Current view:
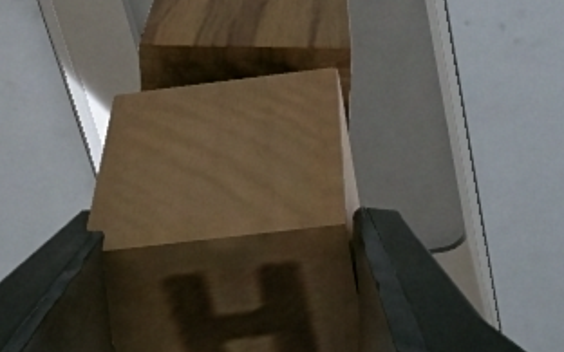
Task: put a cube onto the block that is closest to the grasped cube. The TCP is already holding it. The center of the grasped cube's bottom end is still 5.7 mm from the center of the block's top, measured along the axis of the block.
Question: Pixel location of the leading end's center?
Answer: (243, 165)
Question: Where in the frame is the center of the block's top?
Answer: (245, 140)
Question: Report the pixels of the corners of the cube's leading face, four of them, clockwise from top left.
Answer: (112, 93), (337, 65), (364, 232), (161, 254)
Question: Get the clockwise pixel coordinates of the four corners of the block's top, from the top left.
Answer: (136, 43), (353, 47), (346, 230), (145, 226)
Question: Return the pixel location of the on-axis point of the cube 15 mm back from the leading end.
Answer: (240, 242)
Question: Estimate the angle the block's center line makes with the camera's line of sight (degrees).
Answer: 29
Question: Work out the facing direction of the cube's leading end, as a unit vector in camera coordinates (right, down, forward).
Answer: [0.01, -0.58, 0.82]
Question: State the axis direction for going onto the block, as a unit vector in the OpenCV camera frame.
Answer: [0.02, -0.43, 0.90]
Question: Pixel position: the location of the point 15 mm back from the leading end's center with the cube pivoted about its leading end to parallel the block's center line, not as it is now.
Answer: (238, 226)
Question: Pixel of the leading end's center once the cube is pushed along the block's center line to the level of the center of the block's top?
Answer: (245, 145)
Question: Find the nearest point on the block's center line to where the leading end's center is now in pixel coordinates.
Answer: (243, 160)
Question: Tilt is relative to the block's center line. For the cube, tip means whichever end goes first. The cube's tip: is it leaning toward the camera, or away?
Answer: toward
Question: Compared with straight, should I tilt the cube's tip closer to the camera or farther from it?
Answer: Farther from the camera.
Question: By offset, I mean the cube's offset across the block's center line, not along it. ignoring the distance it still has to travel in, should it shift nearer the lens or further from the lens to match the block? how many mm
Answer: nearer the lens, 0.8 mm
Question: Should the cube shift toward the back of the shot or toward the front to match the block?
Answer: Toward the front
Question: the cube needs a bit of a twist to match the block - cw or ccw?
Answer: cw
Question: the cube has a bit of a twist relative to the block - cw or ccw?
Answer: ccw
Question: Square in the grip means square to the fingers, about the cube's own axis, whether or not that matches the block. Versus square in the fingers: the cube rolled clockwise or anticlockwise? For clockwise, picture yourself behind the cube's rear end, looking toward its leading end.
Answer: Anticlockwise
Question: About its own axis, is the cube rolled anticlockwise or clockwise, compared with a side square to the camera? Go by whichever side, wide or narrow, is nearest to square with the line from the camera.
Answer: Anticlockwise
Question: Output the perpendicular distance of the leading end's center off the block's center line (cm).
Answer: 0.08
